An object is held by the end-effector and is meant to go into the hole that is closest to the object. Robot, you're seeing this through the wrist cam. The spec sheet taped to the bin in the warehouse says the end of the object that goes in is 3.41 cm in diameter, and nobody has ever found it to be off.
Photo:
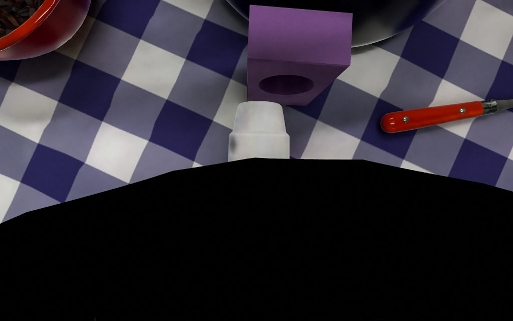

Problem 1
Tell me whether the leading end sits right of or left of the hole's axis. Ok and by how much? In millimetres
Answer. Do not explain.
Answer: 16.7 mm left
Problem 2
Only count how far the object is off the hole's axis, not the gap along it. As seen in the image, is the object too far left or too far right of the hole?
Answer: Too far left
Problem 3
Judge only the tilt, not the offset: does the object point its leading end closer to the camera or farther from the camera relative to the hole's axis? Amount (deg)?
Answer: 5° closer
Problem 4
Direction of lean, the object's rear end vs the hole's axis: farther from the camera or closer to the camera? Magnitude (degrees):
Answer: 5° farther
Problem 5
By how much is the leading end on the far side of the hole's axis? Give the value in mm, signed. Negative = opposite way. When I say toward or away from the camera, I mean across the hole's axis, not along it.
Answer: -7.5
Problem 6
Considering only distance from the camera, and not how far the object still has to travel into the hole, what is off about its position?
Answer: It is too close to the camera
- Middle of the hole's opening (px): [285, 86]
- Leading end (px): [260, 104]
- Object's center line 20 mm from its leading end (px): [259, 134]
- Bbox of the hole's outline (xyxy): [258, 74, 314, 94]
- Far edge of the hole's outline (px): [284, 94]
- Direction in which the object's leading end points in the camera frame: [0.02, -1.00, -0.09]
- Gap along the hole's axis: 14.8 mm
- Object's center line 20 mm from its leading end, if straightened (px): [258, 134]
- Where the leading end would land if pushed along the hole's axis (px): [261, 81]
